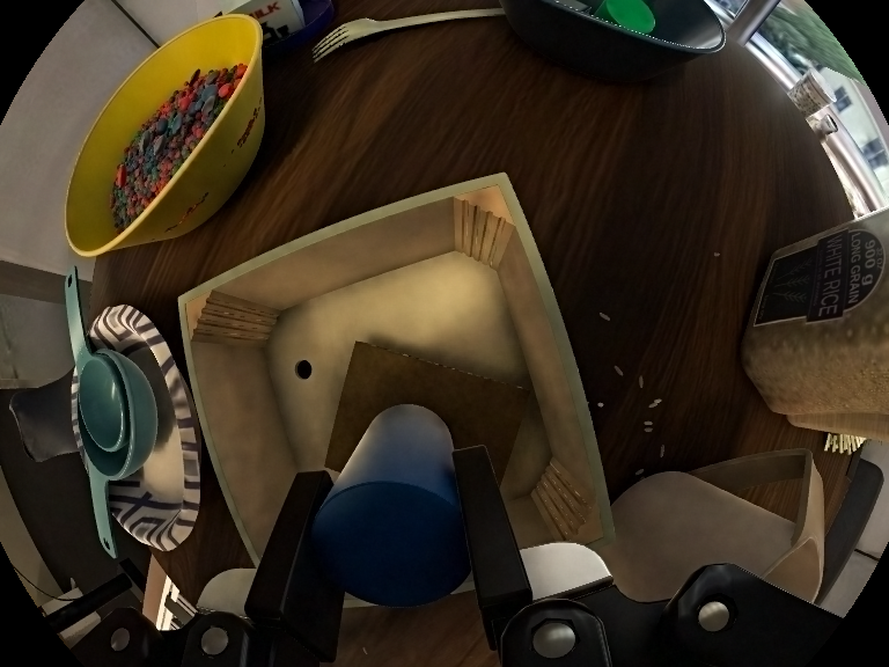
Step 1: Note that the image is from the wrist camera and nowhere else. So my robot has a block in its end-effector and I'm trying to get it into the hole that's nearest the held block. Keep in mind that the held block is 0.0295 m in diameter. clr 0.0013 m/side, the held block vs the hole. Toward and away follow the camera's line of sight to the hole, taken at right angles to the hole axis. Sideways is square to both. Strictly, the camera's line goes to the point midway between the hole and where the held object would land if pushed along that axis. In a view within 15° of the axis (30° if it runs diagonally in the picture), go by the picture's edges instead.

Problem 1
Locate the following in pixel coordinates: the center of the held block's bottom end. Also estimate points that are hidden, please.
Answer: x=408, y=446
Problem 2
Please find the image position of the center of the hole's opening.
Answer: x=415, y=445
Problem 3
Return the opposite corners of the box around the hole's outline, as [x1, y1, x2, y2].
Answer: [377, 407, 454, 481]
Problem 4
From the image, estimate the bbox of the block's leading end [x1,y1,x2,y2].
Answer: [365, 404, 452, 484]
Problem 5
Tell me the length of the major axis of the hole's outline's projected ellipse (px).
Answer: 78 px
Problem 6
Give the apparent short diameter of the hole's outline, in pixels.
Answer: 73 px
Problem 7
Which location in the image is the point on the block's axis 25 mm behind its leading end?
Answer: x=403, y=476
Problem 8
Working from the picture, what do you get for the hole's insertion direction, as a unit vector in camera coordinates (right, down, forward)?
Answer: [0.04, 0.08, 1.00]
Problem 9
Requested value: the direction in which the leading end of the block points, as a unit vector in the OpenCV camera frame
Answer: [-0.05, -0.01, 1.00]
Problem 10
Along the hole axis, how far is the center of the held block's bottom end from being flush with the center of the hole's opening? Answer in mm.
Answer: 25 mm
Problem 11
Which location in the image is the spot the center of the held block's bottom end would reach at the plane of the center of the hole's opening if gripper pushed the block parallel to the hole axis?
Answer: x=417, y=431
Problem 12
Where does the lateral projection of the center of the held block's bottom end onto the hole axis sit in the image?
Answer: x=405, y=463
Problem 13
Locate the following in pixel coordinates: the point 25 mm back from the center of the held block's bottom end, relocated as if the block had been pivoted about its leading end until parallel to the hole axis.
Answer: x=394, y=469
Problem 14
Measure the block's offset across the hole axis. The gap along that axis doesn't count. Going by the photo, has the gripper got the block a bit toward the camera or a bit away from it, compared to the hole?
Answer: A bit toward the camera, 6 mm.
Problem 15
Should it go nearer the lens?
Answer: No
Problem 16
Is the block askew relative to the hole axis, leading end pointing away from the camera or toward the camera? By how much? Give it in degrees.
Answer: toward, 2°
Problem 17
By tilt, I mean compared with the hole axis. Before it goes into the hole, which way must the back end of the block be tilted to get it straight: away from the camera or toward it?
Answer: The back end must be tilted 2° toward the camera.
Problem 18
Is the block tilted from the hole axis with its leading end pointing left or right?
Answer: left
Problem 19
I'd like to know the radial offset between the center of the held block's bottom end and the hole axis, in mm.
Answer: 6 mm
